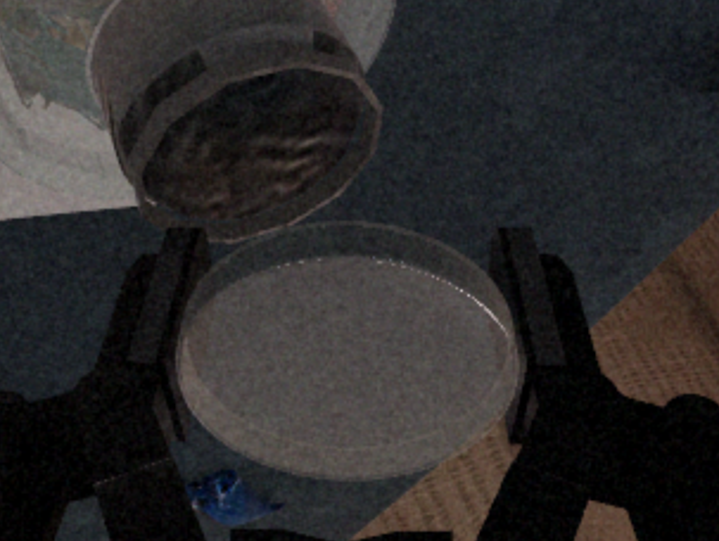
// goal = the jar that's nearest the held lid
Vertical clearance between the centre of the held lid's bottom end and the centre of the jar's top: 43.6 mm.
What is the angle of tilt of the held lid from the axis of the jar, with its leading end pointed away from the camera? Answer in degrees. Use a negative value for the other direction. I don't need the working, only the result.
22
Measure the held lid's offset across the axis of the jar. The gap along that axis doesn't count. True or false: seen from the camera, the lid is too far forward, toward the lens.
False
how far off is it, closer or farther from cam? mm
farther, 2.2 mm
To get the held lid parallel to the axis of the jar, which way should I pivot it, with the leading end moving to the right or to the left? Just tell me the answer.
left
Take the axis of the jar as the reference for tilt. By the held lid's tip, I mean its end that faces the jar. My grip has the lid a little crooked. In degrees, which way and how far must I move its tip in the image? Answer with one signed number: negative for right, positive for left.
19°
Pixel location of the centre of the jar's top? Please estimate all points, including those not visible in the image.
(262, 161)
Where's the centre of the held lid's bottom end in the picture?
(347, 351)
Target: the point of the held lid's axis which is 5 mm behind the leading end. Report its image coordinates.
(346, 373)
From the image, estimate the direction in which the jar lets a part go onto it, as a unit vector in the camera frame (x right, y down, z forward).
[-0.37, -0.84, 0.39]
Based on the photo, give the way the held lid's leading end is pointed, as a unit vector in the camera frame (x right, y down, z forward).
[0.05, -0.75, 0.66]
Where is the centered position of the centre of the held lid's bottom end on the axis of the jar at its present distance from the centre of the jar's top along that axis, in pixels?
(347, 345)
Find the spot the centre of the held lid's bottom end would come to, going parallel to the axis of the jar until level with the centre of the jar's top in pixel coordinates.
(263, 168)
